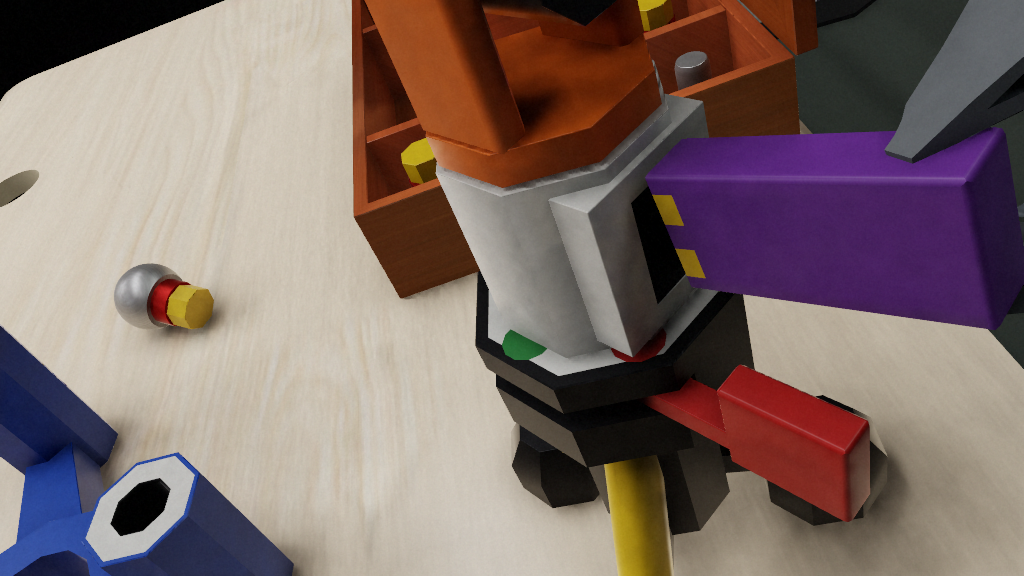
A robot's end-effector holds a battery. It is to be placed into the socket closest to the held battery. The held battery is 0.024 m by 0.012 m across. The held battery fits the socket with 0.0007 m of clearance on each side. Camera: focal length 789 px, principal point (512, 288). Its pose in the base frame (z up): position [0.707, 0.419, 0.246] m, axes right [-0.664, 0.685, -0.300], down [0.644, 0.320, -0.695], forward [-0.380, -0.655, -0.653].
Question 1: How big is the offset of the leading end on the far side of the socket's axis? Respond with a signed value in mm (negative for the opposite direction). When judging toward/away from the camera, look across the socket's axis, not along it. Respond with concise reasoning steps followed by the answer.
Leading end at (684, 214), socket at (667, 234)
Gap along the axis ≈ 4.8 mm
Pushed straight in, it lands at (662, 207)
Its miss has a component of 13.7 px towards the camera
Scale that way ≈ 3.07 px/mm
Offset = 13.7 / 3.07 = 4.5 mm
So: -4.5
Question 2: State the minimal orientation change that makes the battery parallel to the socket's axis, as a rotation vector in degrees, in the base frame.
[-13, 0, -3]
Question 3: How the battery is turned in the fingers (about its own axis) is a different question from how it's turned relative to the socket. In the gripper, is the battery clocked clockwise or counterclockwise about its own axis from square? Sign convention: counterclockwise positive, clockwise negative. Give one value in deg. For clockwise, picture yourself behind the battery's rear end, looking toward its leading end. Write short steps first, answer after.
Across its leading end, its midline runs from (660, 155) to (706, 269)
Square in the fingers, that would run from (660, 155) to (707, 269)
So it's rolled about 0°
So: 0
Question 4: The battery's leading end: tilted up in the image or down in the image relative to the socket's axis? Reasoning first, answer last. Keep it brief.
Leading end at (684, 214)
30 mm back along its center line: (854, 224)
If it were straight, that would be at (854, 268)
The difference has a component of 40.6 px up in the image
At about 7.07 px/mm, that's 40.6 / 7.07 = 5.7 mm
Its rear end leans asin(5.7 / 30) = 11° that way, so its leading end points down in the image
So: Down
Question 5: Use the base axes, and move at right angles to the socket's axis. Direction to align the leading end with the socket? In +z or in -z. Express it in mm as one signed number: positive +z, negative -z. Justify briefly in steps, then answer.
Move down in the image ≈ 4.2 mm, along [0.76, 0.00, -0.65]
Move away from the camera ≈ 4.5 mm, along [-0.65, 0.00, -0.76]
z: 4.2 × -0.65 + 4.5 × -0.76 = -6.2 mm
So: -6.2
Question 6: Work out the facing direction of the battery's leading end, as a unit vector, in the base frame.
[0.06, -0.97, -0.23]
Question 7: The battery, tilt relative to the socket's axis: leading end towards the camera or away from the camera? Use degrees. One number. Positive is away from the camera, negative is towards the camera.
8
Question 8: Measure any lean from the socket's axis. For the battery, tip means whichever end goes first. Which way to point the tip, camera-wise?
Toward the camera.
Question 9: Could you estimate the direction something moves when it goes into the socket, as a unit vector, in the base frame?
[0.00, -1.00, 0.00]
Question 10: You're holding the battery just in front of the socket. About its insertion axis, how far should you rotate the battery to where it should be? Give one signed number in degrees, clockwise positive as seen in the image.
-2°
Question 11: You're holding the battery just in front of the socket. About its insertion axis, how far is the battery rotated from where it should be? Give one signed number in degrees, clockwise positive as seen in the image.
+2°
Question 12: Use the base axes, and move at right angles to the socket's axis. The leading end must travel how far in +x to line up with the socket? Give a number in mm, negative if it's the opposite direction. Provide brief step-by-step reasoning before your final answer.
Move down in the image ≈ 4.2 mm, along [0.76, 0.00, -0.65]
Move away from the camera ≈ 4.5 mm, along [-0.65, 0.00, -0.76]
x: 4.2 × 0.76 + 4.5 × -0.65 = 0.3 mm
So: 0.3
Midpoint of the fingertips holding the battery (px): (918, 238)
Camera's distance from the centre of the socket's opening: 14.5 cm
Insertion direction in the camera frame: [-0.68, -0.32, 0.66]
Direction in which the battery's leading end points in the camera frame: [-0.63, -0.12, 0.76]
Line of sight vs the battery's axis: 52°
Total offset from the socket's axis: 6.1 mm
